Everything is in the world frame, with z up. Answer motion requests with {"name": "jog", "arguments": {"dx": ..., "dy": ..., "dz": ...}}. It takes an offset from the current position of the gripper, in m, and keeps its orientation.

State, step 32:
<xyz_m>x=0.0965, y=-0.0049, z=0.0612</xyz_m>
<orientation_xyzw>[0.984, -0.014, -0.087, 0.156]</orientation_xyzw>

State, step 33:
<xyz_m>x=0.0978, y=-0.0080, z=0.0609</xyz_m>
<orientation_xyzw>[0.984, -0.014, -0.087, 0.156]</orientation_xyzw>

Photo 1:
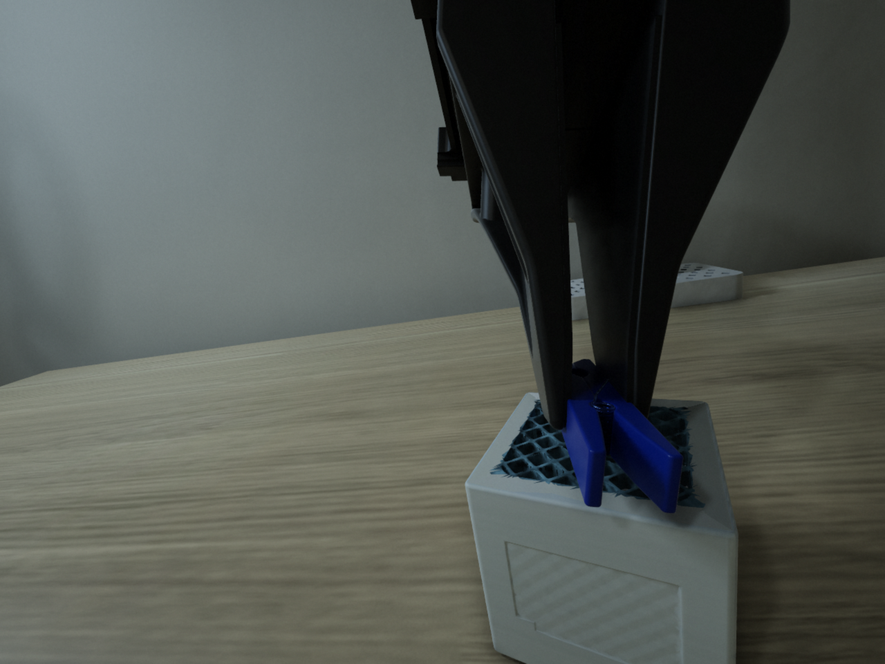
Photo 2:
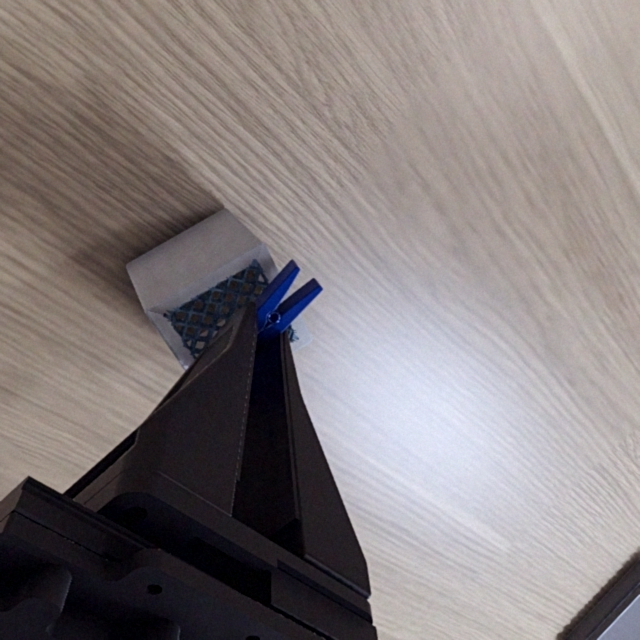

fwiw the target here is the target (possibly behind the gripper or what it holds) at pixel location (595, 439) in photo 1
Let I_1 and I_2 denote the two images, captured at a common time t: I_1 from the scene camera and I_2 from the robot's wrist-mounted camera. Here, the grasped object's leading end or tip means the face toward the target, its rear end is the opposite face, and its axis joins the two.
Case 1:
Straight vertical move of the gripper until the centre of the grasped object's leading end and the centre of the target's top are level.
{"name": "jog", "arguments": {"dx": 0.0000, "dy": 0.0000, "dz": -0.0041}}

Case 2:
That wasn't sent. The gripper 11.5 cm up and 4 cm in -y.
{"name": "jog", "arguments": {"dx": 0.0000, "dy": -0.0400, "dz": 0.1150}}

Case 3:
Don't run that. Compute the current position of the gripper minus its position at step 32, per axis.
x=0.0013, y=-0.0031, z=-0.0003
